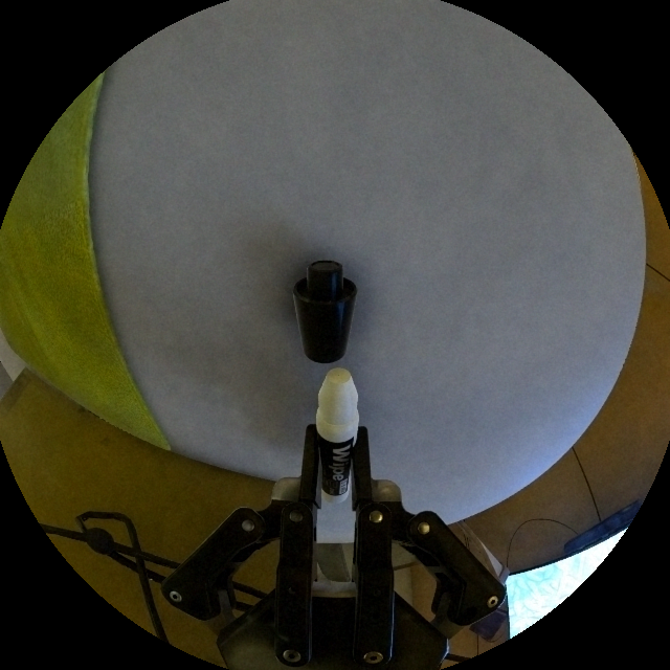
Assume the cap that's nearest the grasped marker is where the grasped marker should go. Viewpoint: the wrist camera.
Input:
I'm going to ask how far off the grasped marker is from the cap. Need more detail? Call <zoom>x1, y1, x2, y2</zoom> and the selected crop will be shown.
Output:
<zoom>260, 300, 410, 450</zoom>
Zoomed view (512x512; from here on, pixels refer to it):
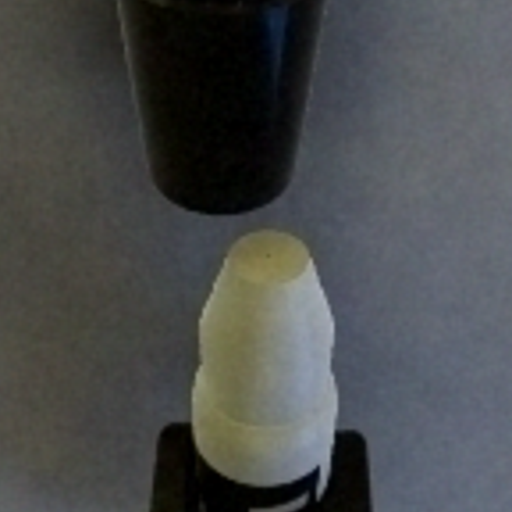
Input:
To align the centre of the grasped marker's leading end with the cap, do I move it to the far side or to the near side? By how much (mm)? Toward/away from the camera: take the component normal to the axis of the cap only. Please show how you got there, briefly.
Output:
Leading end at (269, 256), cap at (221, 162)
Gap along the axis ≈ 5.0 mm
Pushed straight in, it lands at (271, 220)
Its miss has a component of 56.0 px to the near side
Scale that way ≈ 6.92 px/mm
Offset = 56.0 / 6.92 = 8.1 mm
Final answer: 8.1 mm to the far side
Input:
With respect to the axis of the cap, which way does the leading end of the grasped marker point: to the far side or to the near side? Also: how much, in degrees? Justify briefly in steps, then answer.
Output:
Leading end at (269, 256)
30 mm back along its center line: (263, 434)
If it were straight, that would be at (259, 417)
The difference has a component of 17.4 px to the near side
At about 6.75 px/mm, that's 17.4 / 6.75 = 2.6 mm
Its rear end leans asin(2.6 / 30) = 5° that way, so its leading end points to the far side
Final answer: 5 degrees to the far side
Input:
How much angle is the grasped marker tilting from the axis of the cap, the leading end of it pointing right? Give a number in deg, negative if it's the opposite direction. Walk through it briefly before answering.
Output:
Leading end at (269, 256)
30 mm back along its center line: (263, 434)
If it were straight, that would be at (259, 417)
The difference has a component of 4.1 px right
At about 8.01 px/mm, that's 4.1 / 8.01 = 0.5 mm
Its rear end leans asin(0.5 / 30) = 1° that way, so its leading end points left
Final answer: -1
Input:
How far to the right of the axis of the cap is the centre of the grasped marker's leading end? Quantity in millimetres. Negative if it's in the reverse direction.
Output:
5.1
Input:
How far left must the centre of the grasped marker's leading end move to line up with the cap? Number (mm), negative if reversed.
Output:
5.1
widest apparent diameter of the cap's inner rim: 143 px
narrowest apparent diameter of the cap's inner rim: 94 px
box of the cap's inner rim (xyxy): [149, 118, 292, 213]
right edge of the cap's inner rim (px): (293, 164)
